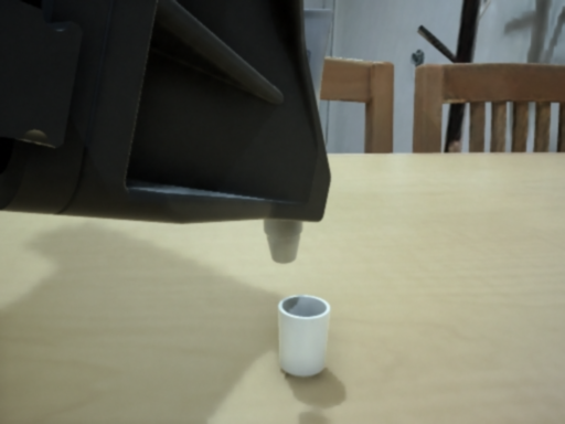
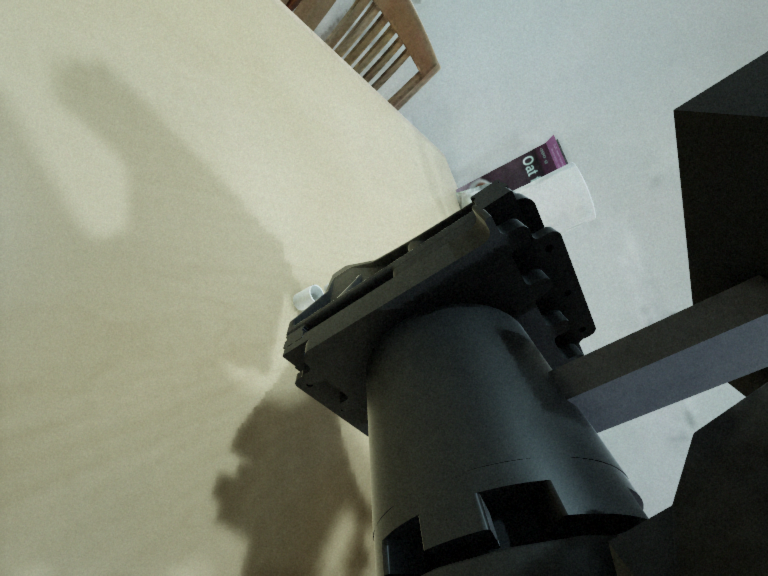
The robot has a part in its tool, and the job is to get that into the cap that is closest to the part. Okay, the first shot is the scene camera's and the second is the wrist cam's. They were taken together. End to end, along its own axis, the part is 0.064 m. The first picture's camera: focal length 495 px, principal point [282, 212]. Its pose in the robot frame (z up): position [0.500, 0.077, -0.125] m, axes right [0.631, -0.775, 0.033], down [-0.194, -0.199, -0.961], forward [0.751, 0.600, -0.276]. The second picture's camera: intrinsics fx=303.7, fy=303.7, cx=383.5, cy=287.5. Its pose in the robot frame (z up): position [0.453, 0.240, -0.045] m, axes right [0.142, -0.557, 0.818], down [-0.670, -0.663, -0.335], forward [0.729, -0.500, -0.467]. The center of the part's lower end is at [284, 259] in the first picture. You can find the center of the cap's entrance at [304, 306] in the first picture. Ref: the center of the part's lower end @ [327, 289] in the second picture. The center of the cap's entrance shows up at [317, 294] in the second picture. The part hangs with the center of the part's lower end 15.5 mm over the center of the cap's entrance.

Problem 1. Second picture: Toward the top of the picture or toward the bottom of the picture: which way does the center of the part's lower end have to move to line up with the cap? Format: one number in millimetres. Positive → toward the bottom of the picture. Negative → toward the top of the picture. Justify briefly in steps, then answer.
Leading end at [327, 289], cap at [317, 294]
Gap along the axis ≈ 15.5 mm
Pushed straight in, it lands at [311, 296]
Its miss has a component of 0.1 px toward the bottom of the picture
Scale that way ≈ 1.38 px/mm
Offset = 0.1 / 1.38 = 0.1 mm
Answer: -0.1

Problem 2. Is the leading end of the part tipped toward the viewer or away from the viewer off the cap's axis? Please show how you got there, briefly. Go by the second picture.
If it were straight, the part would be seen about 52° from end-on
It's seen about 47° from end-on
Its tail end leans 52 - 47 = 5° toward the viewer, so its leading end points away from the viewer
Answer: Away

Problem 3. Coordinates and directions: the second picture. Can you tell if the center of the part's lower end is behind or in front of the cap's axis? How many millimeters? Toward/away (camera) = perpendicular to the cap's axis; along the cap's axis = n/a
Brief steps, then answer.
The second picture: leading end at [327, 289], cap at [317, 294]
The first picture: leading end at [284, 259], cap at [304, 306]
Let g be the gap along the axis, d the offset away from the second picture's camera, and s the offset downward in the second picture
s ≈ 0.0 mm
In the second picture it looks 7.5 mm out along the axis: 0.77 g + 0.64 d = 7.5
In the first picture it looks -6.2 mm across the axis (right is positive): 0.91 d + 0.42 s = -6.2
Solving: g = 15.4 mm, d = -6.8 mm
Answer: 6.8 mm in front

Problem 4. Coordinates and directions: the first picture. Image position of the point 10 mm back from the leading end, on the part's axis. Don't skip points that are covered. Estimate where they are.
[283, 226]

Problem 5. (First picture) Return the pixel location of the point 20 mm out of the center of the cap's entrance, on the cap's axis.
[307, 241]

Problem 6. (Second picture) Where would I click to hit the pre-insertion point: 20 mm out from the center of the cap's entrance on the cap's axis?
[337, 284]

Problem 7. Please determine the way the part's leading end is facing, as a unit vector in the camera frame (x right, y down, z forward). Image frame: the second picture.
[-0.82, 0.20, 0.54]

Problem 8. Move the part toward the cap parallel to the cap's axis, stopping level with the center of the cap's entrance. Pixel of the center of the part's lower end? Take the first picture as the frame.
[282, 309]
